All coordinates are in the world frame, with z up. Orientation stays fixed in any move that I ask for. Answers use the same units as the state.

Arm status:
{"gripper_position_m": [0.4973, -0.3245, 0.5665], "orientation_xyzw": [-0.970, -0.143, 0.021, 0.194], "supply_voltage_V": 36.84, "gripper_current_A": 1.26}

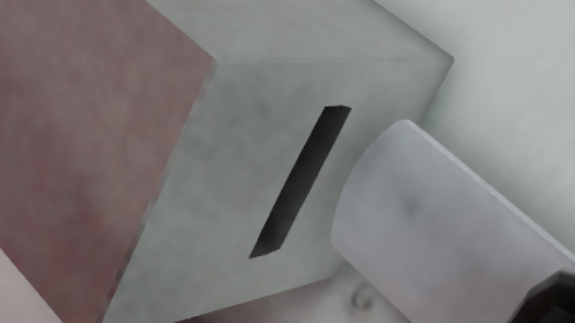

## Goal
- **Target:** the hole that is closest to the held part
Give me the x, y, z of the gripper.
[0.4973, -0.3245, 0.5665]

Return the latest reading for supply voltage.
36.84 V
